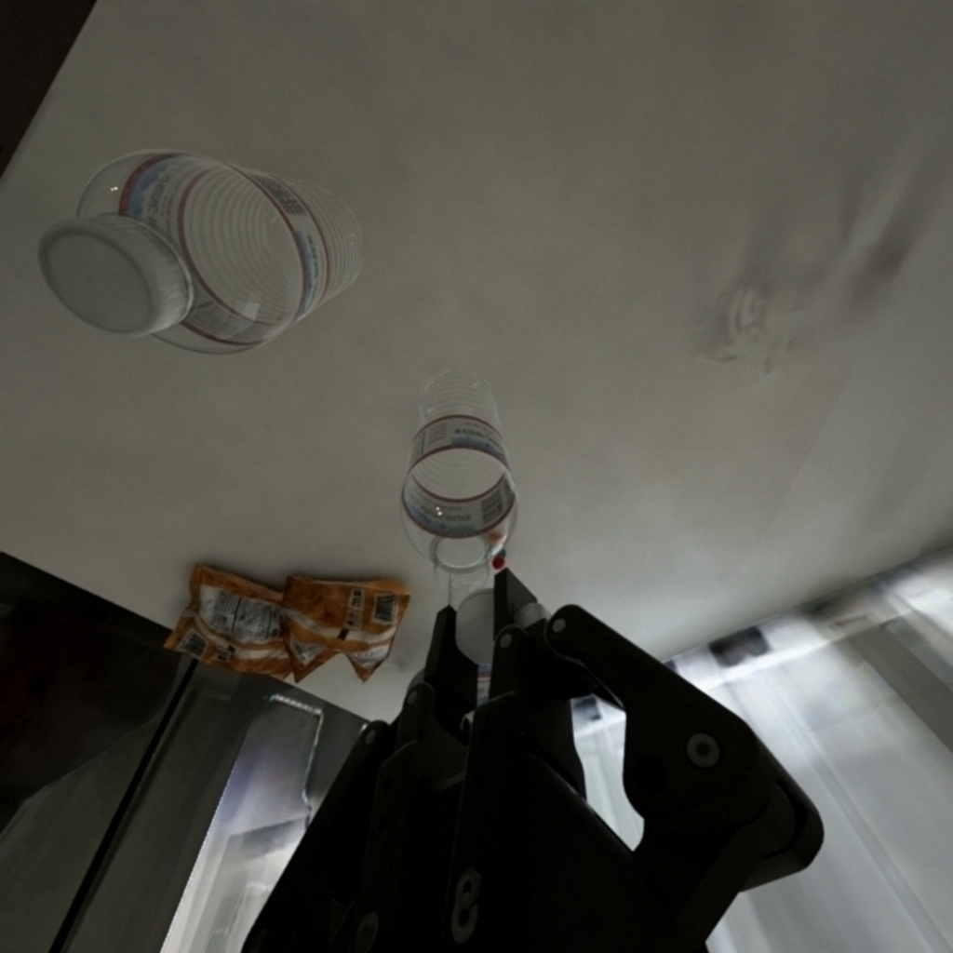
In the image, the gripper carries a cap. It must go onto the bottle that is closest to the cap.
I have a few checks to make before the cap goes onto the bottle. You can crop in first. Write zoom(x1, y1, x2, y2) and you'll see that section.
zoom(410, 490, 600, 680)
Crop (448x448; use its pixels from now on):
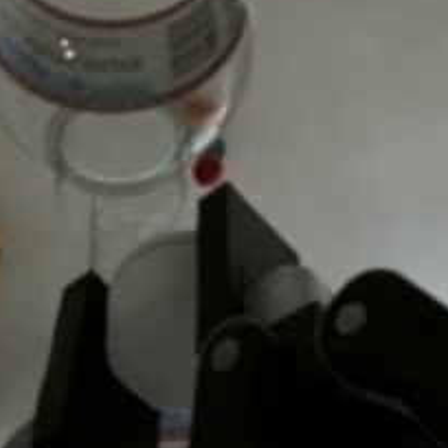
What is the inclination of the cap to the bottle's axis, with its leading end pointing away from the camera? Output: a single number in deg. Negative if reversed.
11
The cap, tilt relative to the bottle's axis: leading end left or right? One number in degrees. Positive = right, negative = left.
3
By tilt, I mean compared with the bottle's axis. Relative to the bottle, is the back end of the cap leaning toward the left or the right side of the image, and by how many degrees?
Toward the left side, 3 degrees
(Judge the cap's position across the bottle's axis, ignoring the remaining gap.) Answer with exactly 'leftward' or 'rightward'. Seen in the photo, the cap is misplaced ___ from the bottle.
rightward
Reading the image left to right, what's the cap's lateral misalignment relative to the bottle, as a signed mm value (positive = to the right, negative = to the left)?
+11.0 mm
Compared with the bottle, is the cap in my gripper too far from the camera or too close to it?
It's too far from the camera.
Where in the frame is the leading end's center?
(186, 293)
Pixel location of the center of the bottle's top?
(119, 146)
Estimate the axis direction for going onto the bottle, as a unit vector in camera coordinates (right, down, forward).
[-0.05, -0.56, 0.83]
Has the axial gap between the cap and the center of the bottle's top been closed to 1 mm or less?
No
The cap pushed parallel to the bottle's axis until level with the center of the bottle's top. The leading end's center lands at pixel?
(176, 186)
